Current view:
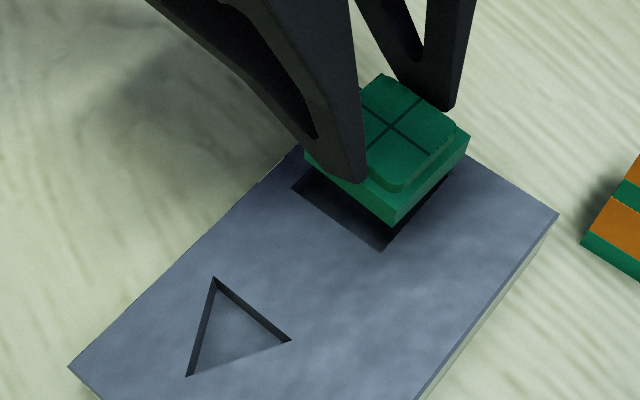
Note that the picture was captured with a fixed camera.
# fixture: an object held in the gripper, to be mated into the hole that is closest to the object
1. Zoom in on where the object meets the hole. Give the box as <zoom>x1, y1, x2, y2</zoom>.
<zoom>200, 30, 520, 350</zoom>
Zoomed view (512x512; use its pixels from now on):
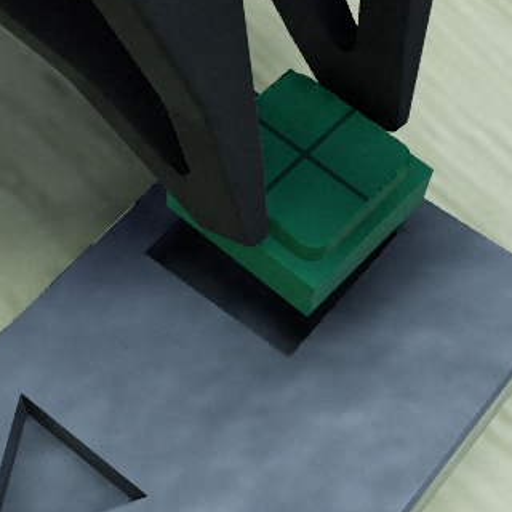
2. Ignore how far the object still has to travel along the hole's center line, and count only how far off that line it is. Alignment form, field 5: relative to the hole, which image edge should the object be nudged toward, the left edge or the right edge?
Left edge
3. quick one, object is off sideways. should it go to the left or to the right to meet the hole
to the left
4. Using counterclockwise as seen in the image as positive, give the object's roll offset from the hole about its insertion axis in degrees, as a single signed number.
-3
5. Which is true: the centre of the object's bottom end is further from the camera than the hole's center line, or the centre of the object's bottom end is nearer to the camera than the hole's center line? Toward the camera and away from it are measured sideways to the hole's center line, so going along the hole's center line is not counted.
Further
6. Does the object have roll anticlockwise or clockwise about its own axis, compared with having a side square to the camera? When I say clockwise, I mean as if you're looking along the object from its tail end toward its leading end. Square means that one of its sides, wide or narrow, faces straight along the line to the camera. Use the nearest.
Clockwise
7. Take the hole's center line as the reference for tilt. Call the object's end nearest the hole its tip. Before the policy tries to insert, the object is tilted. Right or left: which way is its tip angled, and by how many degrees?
Left, 2 degrees
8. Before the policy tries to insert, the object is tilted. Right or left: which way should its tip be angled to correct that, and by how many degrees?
Right, 2 degrees
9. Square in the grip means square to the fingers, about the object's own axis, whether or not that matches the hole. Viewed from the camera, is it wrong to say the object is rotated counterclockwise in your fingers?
No
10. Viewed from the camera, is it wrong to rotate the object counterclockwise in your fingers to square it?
Yes
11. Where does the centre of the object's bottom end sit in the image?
(295, 203)
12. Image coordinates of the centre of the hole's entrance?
(271, 243)
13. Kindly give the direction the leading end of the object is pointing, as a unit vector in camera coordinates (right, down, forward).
[-0.03, 0.50, 0.86]
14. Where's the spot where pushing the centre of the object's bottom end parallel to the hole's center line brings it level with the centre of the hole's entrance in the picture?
(291, 231)
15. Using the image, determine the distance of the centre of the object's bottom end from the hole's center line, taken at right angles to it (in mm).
4.3
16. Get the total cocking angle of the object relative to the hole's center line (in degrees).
2
